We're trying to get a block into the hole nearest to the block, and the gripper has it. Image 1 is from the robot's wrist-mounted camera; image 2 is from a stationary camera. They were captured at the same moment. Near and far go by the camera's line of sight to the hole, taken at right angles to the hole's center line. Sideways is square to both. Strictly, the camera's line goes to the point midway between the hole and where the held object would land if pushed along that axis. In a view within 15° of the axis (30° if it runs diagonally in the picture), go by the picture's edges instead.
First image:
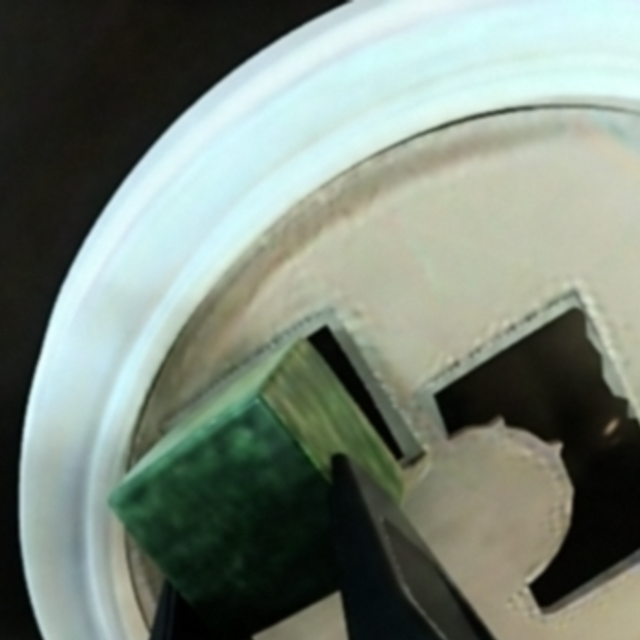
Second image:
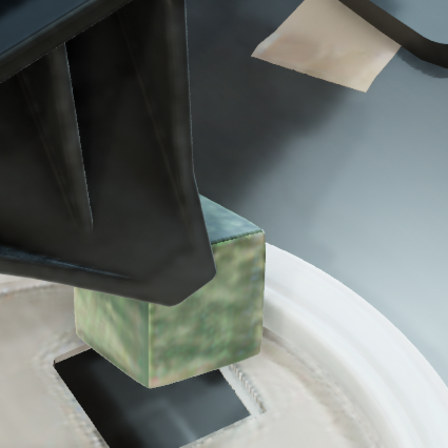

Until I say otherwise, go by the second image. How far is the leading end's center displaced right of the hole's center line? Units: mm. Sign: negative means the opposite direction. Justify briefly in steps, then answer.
Leading end at (167, 346), hole at (157, 384)
Gap along the axis ≈ 9.2 mm
Pushed straight in, it lands at (168, 374)
Its miss has a component of 10.9 px right
Scale that way ≈ 4.59 px/mm
Offset = 10.9 / 4.59 = 2.4 mm
Final answer: 2.4

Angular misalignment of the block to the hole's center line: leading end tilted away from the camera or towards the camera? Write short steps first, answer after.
Leading end at (167, 346)
10 mm back along its center line: (167, 304)
If it were straight, that would be at (166, 315)
The difference has a component of 13.2 px away from the camera
At about 3.53 px/mm, that's 13.2 / 3.53 = 3.7 mm
Its back end leans asin(3.7 / 10) = 22° that way, so its leading end points towards the camera
Final answer: towards

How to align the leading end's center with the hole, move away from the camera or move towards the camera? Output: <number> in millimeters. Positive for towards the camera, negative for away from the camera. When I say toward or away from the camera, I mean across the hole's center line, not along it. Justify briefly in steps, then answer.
The second image: leading end at (167, 346), hole at (157, 384)
The first image: leading end at (287, 453), hole at (294, 443)
Let g be the gap along the axis, d the offset away from the second image's camera, and s the offset to the right in the second image
s ≈ 2.4 mm
In the second image it looks 7.9 mm out along the axis: 0.63 g + 0.78 d = 7.9
In the first image it looks -1.8 mm across the axis (right is positive): -0.94 d + 0.33 s = -1.8
Solving: g = 9.1 mm, d = 2.8 mm
Final answer: 2.8

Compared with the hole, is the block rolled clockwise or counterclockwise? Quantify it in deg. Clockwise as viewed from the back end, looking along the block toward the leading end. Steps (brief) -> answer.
Across its leading end, its midline runs from (108, 364) to (222, 330)
Matched to the hole, that would run from (106, 362) to (225, 331)
So it's rolled about 4° counterclockwise
Final answer: counterclockwise, 4°

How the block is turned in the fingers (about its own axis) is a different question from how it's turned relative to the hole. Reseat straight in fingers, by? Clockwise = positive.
-2°

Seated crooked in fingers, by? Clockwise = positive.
+2°

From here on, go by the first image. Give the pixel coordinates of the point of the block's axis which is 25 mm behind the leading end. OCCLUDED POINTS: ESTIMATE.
(249, 518)

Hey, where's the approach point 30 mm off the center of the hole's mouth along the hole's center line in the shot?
(331, 518)

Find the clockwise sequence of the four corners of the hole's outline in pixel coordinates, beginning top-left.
(153, 431), (329, 302), (426, 455), (265, 564)

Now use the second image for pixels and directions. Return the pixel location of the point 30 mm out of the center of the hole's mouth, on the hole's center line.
(154, 290)

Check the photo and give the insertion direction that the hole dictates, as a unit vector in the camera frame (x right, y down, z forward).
[0.02, 0.71, 0.70]

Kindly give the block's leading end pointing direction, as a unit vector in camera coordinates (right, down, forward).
[-0.01, 0.92, 0.38]

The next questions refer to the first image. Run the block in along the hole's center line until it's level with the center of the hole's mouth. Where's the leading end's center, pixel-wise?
(278, 433)
